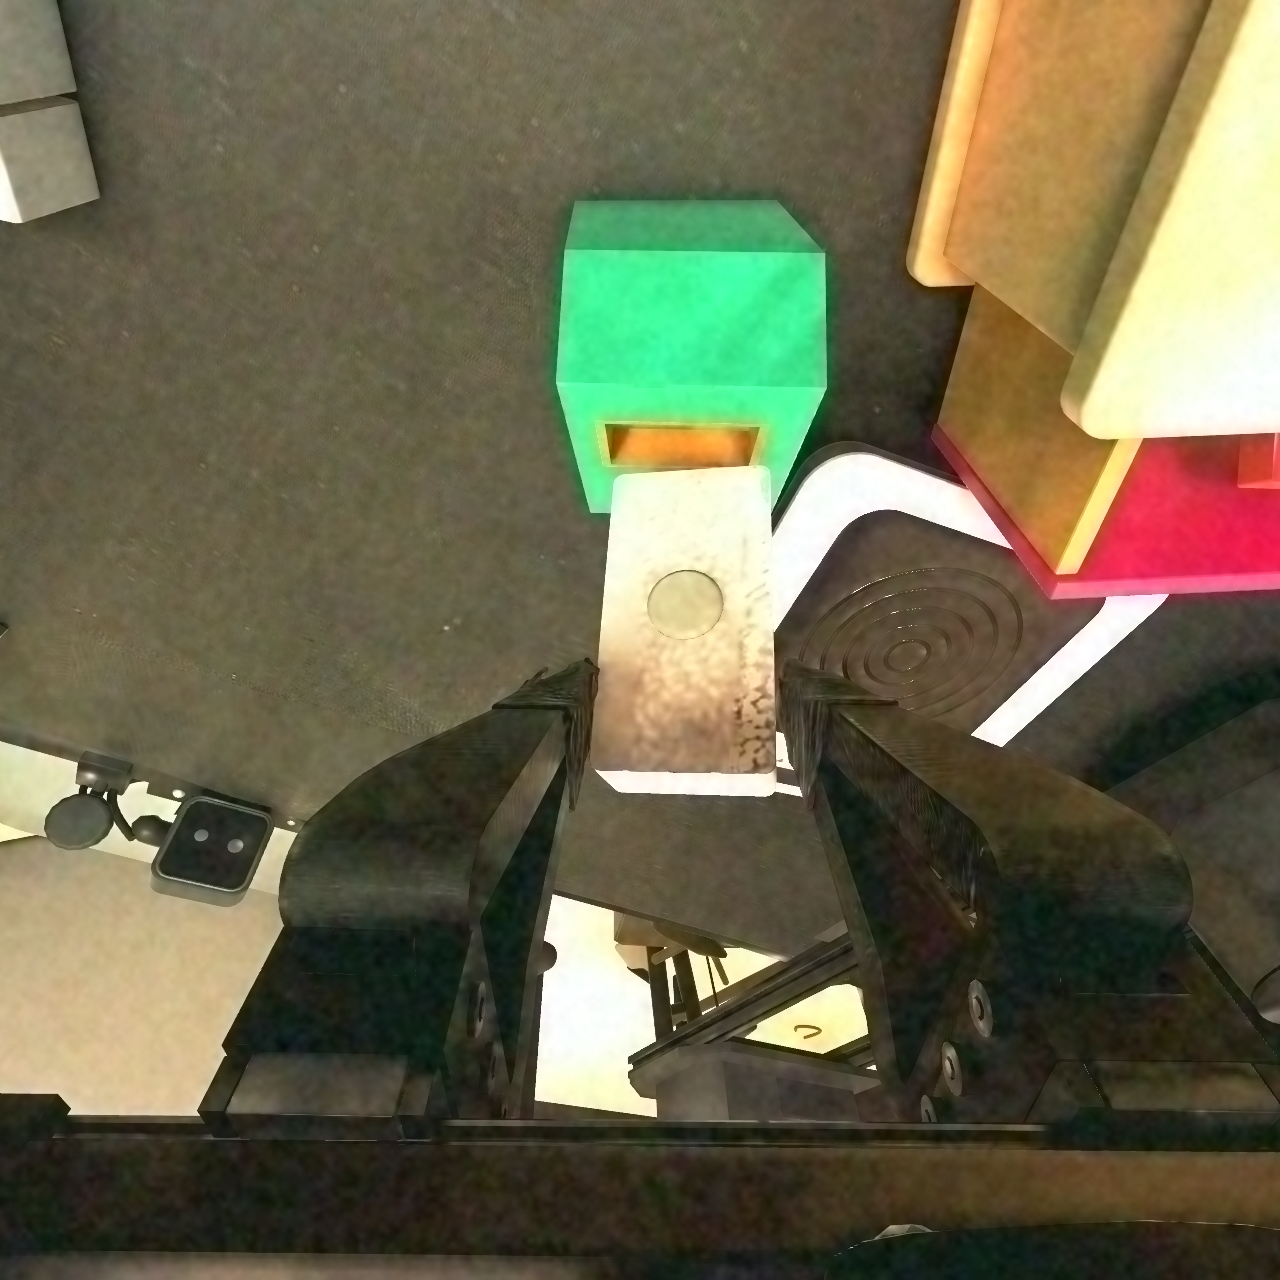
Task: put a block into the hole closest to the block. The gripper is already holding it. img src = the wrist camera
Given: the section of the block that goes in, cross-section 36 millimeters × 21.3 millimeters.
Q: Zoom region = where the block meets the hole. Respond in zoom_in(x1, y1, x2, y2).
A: zoom_in(430, 380, 980, 930)
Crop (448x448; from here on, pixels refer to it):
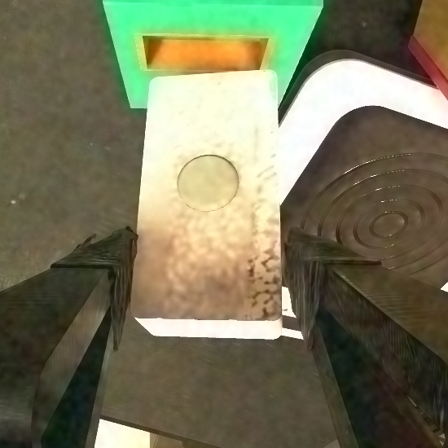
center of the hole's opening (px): (204, 54)

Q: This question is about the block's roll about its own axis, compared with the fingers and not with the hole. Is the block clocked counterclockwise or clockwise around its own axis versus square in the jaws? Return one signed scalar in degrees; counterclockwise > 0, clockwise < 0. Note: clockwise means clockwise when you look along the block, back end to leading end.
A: 10
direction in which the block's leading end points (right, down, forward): [0.06, -0.92, 0.39]

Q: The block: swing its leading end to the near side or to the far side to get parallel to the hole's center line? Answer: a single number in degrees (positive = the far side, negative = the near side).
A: -12
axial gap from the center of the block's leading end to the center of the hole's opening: 14.4 mm
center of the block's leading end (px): (216, 94)
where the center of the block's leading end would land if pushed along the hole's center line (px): (217, 50)

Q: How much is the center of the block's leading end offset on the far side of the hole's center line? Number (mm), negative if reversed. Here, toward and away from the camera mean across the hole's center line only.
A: -3.0

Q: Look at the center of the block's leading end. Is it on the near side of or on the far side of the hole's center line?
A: near side

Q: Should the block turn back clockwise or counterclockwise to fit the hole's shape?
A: clockwise
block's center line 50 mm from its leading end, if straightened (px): (212, 261)
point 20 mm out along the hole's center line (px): (202, 115)
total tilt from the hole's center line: 13 degrees
